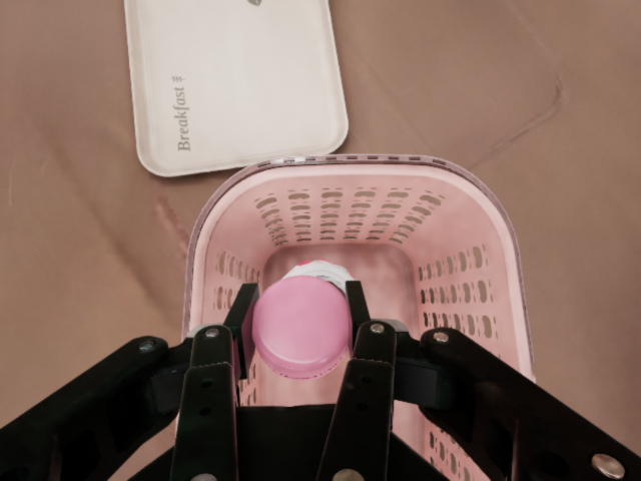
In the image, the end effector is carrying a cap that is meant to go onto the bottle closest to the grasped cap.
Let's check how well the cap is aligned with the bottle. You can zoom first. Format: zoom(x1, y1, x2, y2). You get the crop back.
zoom(190, 250, 390, 450)
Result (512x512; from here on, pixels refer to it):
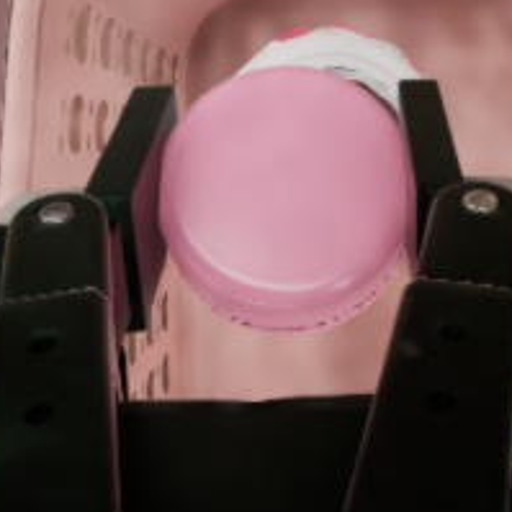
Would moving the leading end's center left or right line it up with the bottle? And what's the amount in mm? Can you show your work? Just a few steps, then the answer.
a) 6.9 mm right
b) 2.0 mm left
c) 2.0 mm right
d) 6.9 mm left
Leading end at (289, 210), bottle at (330, 157)
Gap along the axis ≈ 18.4 mm
Pushed straight on, it lands at (293, 199)
Its miss has a component of 37.2 px left
Scale that way ≈ 5.4 px/mm
Offset = 37.2 / 5.4 = 6.9 mm
Answer: a
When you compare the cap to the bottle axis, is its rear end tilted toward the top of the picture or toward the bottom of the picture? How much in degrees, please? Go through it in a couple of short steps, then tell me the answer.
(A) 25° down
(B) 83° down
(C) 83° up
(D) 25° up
Leading end at (289, 210)
10 mm back along its center line: (285, 189)
If it were straight, that would be at (287, 217)
The difference has a component of 27.1 px toward the top of the picture
At about 6.51 px/mm, that's 27.1 / 6.51 = 4.2 mm
Its rear end leans asin(4.2 / 10) = 25° that way, so its leading end points toward the bottom of the picture
Answer: D
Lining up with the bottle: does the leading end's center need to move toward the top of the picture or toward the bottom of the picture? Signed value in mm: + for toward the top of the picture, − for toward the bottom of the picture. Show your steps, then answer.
Leading end at (289, 210), bottle at (330, 157)
Gap along the axis ≈ 18.4 mm
Pushed straight on, it lands at (293, 199)
Its miss has a component of 42.1 px toward the bottom of the picture
Scale that way ≈ 5.47 px/mm
Offset = 42.1 / 5.47 = 7.7 mm
Answer: 7.7
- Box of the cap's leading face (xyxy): [169, 100, 410, 336]
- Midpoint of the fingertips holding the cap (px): (289, 132)
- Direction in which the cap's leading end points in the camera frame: [0.02, 0.54, 0.84]
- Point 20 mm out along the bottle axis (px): (331, 164)
